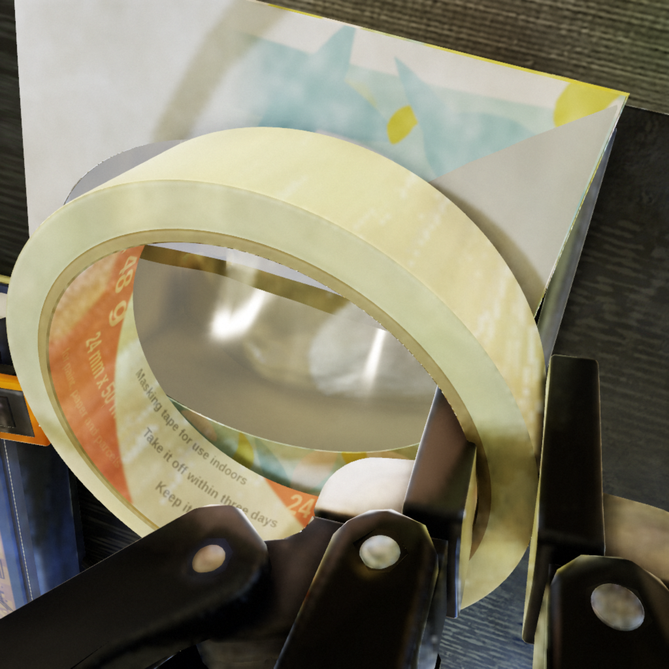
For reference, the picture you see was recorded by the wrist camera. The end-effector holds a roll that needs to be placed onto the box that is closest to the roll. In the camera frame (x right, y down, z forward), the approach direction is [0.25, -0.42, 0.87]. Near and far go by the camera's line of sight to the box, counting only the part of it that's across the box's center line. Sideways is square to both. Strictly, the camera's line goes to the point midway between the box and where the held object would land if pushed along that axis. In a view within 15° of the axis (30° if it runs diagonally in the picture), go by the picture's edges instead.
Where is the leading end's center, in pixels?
(298, 366)
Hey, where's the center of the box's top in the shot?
(251, 306)
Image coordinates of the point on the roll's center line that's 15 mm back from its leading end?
(266, 415)
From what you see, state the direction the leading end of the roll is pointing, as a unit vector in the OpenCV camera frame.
[0.34, -0.55, 0.77]
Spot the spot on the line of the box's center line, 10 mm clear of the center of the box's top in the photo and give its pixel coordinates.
(232, 325)
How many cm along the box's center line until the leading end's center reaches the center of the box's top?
1.02 cm
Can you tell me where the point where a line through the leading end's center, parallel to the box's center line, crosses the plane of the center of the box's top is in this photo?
(313, 344)
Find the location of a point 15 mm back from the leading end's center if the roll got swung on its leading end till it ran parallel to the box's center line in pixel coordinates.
(272, 406)
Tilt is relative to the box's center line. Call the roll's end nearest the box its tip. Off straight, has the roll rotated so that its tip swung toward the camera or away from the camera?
Toward the camera
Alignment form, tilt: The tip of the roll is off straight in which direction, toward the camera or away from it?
The tip is off straight by 10.4° toward the camera.
